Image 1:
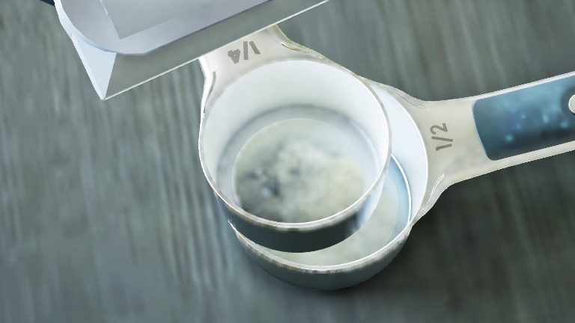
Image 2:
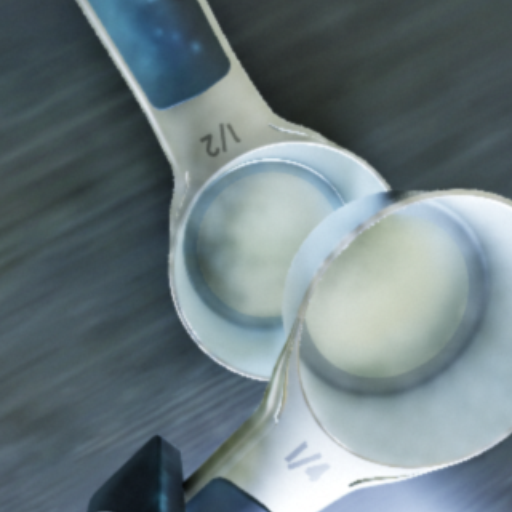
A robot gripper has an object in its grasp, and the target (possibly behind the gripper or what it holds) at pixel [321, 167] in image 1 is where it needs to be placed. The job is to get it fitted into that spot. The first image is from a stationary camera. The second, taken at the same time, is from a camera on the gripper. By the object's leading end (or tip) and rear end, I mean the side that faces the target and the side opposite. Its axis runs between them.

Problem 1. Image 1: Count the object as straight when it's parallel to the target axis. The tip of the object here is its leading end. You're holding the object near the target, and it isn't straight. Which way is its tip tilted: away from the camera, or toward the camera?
toward

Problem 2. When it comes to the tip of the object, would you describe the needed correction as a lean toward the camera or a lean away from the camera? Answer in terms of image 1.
Away

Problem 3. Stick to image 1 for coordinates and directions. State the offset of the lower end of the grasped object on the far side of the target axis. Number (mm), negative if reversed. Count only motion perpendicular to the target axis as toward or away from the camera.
-14

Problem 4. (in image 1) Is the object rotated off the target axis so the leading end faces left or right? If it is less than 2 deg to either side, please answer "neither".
neither
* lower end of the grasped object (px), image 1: [298, 178]
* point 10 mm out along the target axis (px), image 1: [321, 155]
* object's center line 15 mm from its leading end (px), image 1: [296, 156]
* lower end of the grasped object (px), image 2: [387, 298]
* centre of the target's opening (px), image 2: [296, 267]
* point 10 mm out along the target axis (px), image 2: [306, 275]
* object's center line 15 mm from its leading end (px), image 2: [415, 321]
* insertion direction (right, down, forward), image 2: [-0.23, -0.22, 0.95]
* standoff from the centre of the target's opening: 26 mm
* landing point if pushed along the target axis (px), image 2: [347, 274]
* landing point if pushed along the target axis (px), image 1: [300, 208]

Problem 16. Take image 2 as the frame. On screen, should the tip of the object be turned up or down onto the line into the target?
down
